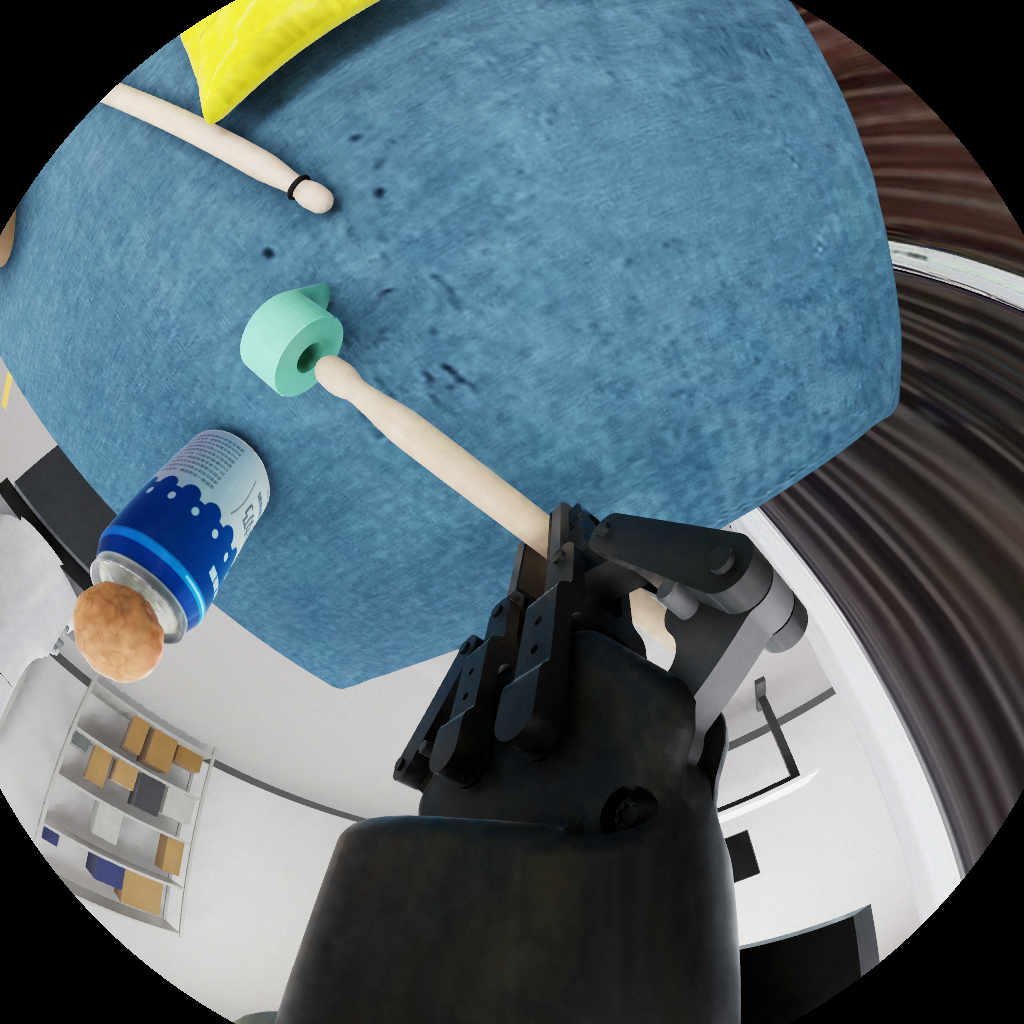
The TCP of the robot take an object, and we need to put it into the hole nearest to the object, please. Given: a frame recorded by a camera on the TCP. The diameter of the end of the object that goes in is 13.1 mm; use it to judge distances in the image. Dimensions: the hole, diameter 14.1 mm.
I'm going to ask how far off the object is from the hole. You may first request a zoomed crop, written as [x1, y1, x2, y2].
[270, 300, 440, 470]
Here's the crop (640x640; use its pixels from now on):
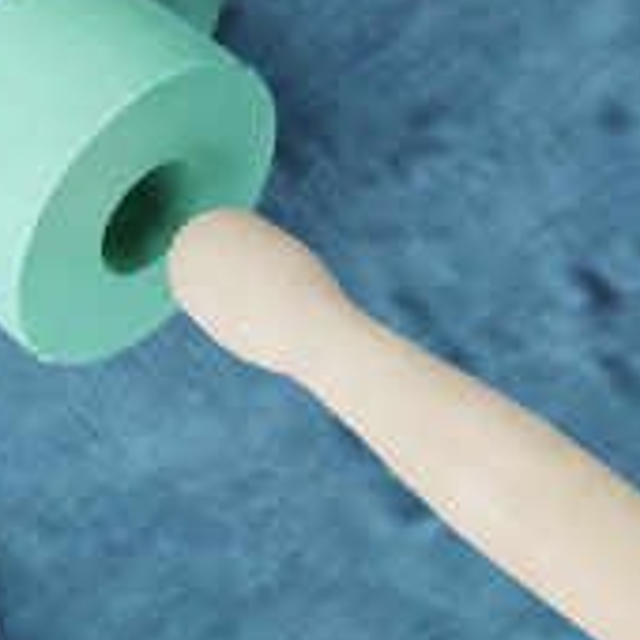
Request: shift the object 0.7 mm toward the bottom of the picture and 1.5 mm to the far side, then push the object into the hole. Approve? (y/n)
No. That move goes the wrong way. Swing the object's back end 8° to the near side, pivoting on its leading end. Shift the object 0.7 mm toward the bottom of the picture and 1.5 mm to the near side. Then slide it straight in.
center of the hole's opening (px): (151, 218)
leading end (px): (184, 234)
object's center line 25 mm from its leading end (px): (359, 368)
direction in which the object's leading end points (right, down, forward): [-0.78, -0.60, -0.20]
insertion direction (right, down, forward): [-0.79, -0.61, -0.06]
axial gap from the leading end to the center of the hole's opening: 3.7 mm
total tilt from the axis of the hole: 8°
